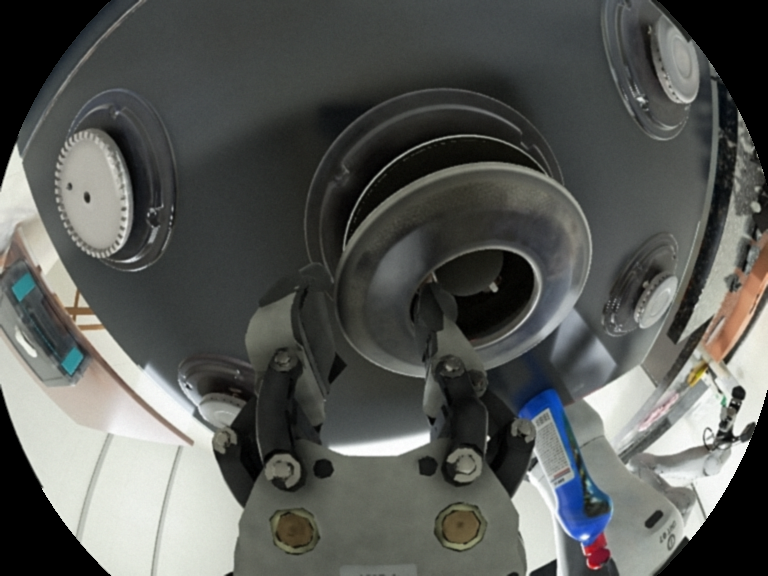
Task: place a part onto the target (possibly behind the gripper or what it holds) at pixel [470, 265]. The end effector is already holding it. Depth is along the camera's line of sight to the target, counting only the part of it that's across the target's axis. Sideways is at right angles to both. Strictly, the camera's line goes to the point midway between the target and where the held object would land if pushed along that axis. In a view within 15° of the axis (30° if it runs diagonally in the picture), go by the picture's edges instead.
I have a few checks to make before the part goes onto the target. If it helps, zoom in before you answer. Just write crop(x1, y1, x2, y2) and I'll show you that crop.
crop(230, 40, 630, 440)
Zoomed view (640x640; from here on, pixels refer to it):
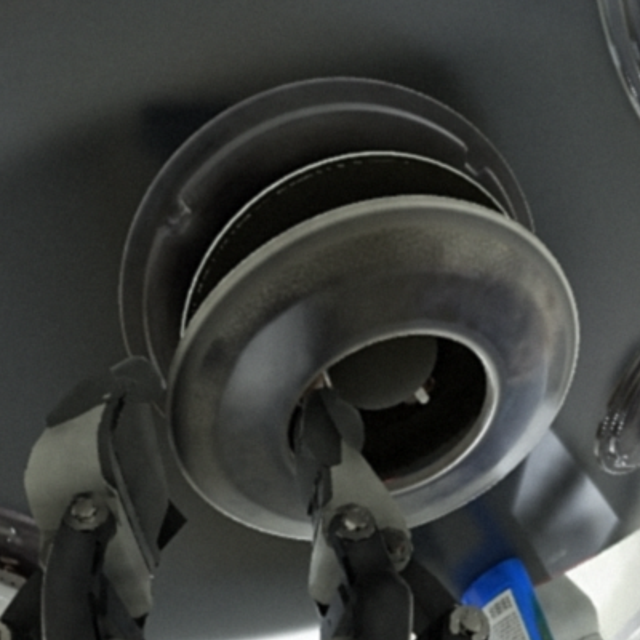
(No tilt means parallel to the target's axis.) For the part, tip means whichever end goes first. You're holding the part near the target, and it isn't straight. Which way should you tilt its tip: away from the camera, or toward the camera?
away
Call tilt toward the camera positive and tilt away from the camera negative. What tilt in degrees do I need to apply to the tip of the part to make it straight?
-4°
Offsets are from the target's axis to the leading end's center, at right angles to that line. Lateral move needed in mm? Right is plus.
8 mm
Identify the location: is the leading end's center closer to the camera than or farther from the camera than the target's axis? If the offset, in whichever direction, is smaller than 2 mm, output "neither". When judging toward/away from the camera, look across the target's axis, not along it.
Farther
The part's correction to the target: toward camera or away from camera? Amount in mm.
Toward camera, 4 mm.
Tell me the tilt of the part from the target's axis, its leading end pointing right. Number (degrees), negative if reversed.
5
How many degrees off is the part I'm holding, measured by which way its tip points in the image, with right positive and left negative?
5°
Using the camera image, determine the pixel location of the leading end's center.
(391,417)
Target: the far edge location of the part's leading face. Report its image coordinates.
(447,507)
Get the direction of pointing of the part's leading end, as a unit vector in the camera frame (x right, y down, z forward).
[-0.05, -0.65, 0.76]
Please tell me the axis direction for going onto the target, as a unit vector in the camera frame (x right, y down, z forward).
[-0.08, -0.56, 0.82]
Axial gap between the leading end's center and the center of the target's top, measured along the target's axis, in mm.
20 mm
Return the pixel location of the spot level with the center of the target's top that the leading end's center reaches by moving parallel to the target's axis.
(371,382)
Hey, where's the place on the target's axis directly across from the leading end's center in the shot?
(406,395)
